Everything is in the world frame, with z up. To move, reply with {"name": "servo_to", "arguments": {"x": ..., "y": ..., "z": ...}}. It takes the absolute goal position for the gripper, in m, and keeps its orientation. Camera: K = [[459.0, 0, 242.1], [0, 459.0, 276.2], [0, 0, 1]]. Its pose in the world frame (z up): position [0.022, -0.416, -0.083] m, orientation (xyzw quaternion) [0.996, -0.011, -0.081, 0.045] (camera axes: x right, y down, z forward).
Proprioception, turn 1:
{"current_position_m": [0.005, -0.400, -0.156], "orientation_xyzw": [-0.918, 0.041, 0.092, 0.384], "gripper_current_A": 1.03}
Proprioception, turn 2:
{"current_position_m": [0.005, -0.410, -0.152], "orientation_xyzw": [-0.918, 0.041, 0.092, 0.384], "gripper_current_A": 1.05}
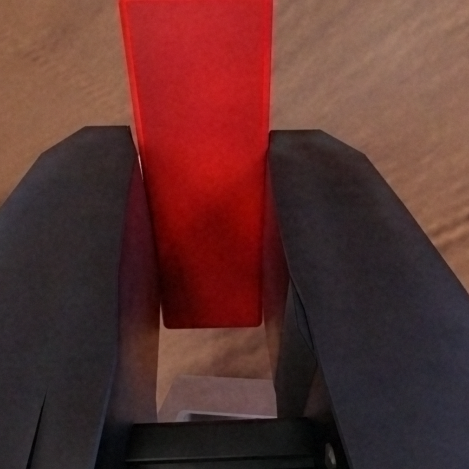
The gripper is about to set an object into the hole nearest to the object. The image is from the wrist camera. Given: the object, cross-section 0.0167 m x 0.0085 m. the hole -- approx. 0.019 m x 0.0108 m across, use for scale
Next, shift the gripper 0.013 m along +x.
{"name": "servo_to", "arguments": {"x": 0.018, "y": -0.410, "z": -0.152}}
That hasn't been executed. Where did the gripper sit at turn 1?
[0.005, -0.400, -0.156]
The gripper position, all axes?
[0.005, -0.410, -0.152]
